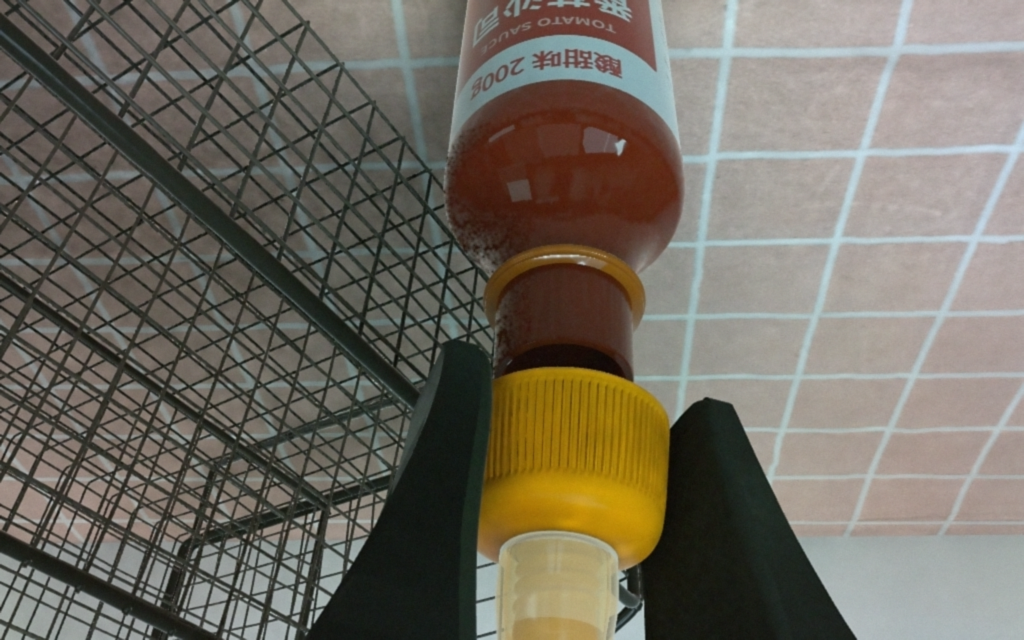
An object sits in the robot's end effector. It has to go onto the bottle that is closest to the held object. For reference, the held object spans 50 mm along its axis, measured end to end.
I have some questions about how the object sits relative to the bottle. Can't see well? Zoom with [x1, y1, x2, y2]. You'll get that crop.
[370, 80, 930, 640]
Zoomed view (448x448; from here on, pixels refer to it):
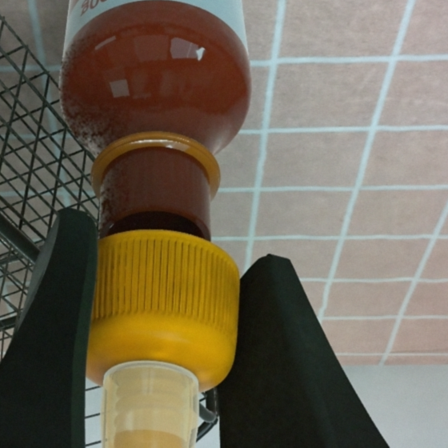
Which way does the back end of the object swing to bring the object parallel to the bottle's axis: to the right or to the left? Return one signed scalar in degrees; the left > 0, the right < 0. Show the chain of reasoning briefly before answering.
Leading end at [156, 274]
30 mm back along its center line: [149, 425]
If it were straight, that would be at [156, 420]
The difference has a component of 6.3 px to the left
At about 5.87 px/mm, that's 6.3 / 5.87 = 1.1 mm
Its back end leans asin(1.1 / 30) = 2° that way, so its leading end points to the right
So: -2
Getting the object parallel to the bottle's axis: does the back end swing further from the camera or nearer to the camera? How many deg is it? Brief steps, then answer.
Leading end at [156, 274]
30 mm back along its center line: [149, 425]
If it were straight, that would be at [156, 420]
The difference has a component of 5.9 px further from the camera
At about 2.47 px/mm, that's 5.9 / 2.47 = 2.4 mm
Its back end leans asin(2.4 / 30) = 5° that way, so its leading end points nearer to the camera
So: nearer, 5°
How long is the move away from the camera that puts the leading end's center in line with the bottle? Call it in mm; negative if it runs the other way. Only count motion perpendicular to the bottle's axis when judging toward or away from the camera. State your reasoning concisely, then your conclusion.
Leading end at [156, 274], bottle at [154, 243]
Gap along the axis ≈ 12.3 mm
Pushed straight on, it lands at [156, 225]
Its miss has a component of 17.3 px nearer to the camera
Scale that way ≈ 2.92 px/mm
Offset = 17.3 / 2.92 = 5.9 mm
So: 5.9
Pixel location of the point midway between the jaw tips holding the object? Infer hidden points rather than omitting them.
[159, 267]
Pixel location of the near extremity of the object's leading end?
[155, 227]
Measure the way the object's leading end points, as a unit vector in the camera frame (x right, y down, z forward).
[0.07, -0.80, 0.60]
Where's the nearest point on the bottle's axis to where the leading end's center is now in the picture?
[154, 291]
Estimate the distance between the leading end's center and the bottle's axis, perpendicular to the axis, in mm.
5.9 mm
